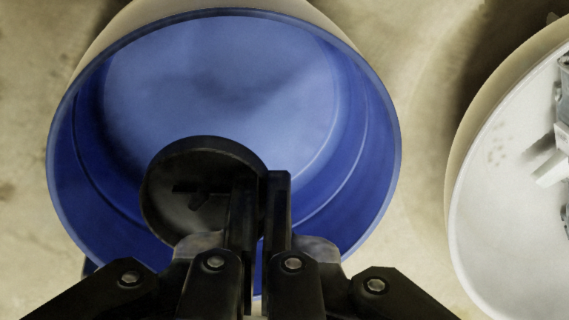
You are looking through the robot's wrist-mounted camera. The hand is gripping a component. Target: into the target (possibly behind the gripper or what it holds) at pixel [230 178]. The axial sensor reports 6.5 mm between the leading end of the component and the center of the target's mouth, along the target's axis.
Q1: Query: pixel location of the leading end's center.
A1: (209, 190)
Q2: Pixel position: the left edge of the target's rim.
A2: (57, 195)
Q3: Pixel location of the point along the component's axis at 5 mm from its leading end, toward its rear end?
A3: (207, 200)
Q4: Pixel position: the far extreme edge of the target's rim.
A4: (240, 299)
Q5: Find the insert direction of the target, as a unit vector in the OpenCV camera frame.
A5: [-0.14, -0.54, 0.83]
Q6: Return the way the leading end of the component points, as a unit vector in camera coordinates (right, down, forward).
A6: [0.01, -0.52, 0.85]
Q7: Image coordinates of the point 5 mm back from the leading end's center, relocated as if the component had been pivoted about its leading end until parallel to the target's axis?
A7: (210, 200)
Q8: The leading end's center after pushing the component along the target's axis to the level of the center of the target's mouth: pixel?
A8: (208, 177)
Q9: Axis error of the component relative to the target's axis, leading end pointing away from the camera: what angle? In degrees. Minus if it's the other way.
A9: 2
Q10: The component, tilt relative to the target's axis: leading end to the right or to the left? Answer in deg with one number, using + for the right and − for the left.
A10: 8
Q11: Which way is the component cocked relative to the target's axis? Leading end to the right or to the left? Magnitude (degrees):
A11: right, 8°
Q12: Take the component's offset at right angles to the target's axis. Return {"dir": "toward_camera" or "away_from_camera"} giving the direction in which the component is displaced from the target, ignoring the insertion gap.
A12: {"dir": "toward_camera"}
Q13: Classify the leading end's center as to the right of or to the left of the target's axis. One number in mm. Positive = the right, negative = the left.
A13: -6.6
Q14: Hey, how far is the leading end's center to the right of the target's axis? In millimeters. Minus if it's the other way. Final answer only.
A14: -6.6
